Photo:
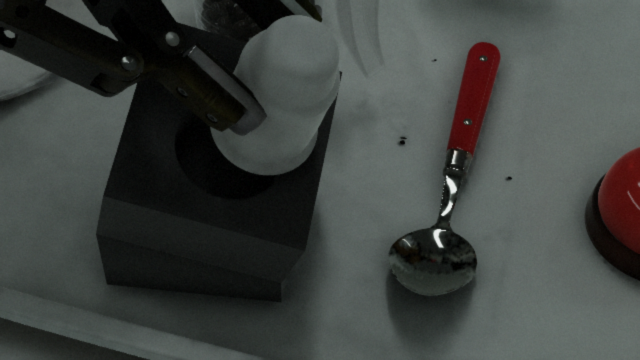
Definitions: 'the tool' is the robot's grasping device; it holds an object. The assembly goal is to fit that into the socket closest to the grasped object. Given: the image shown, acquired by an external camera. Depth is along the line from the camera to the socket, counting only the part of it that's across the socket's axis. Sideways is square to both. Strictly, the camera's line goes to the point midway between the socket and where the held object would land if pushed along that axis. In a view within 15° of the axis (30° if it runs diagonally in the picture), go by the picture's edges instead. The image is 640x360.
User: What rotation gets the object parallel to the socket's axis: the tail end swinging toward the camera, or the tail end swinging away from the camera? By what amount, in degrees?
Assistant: 0°

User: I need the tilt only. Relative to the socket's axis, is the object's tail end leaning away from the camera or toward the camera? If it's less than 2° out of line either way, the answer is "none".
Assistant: none

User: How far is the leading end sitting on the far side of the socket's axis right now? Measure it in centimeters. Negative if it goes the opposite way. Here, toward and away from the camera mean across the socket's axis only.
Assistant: 1.46

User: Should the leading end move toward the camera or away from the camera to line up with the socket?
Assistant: Toward
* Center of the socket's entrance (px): (230, 146)
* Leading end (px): (264, 124)
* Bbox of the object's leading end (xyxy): [209, 75, 317, 175]
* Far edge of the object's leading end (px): (283, 81)
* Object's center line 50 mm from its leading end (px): (291, 70)
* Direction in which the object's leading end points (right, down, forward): [-0.25, 0.37, 0.90]
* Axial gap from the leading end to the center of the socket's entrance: 0.25 cm
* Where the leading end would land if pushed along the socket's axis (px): (262, 127)
